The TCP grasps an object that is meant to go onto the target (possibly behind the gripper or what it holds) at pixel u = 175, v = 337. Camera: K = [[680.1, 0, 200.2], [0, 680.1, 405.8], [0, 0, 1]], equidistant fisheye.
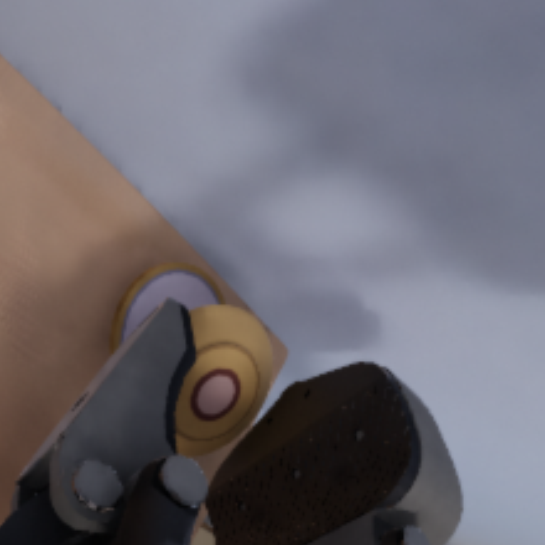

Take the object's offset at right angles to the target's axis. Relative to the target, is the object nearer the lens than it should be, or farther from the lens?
Nearer
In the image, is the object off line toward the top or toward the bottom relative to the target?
Toward the bottom
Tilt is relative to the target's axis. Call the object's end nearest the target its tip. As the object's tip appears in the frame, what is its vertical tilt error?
Tip tilted up
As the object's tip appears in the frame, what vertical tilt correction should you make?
Tip tilted down
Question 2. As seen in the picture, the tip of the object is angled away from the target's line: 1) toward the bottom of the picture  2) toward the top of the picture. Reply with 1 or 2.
2
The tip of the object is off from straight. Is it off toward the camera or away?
away
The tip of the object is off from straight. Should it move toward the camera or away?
toward
